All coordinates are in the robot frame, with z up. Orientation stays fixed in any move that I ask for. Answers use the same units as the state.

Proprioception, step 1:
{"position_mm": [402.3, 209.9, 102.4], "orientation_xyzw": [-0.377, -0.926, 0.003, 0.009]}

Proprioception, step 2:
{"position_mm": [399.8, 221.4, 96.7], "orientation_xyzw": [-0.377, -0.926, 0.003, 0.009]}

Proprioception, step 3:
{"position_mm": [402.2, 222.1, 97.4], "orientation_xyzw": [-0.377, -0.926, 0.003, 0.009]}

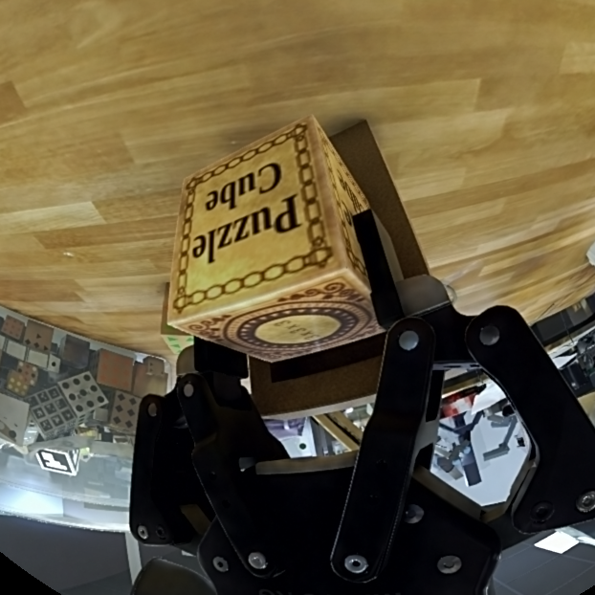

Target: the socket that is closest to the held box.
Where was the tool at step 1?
[402.3, 209.9, 102.4]
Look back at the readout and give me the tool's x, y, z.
[402.2, 222.1, 97.4]
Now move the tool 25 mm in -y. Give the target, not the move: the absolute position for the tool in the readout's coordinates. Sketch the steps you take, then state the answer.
Now at [402.2, 222.1, 97.4]
Move by [0.0, -25.0, 0.0]
x: 402.2 + 0.0 = 402.2
y: 222.1 - 25.0 = 197.1
z: 97.4 + 0.0 = 97.4
Answer: [402.2, 197.1, 97.4]
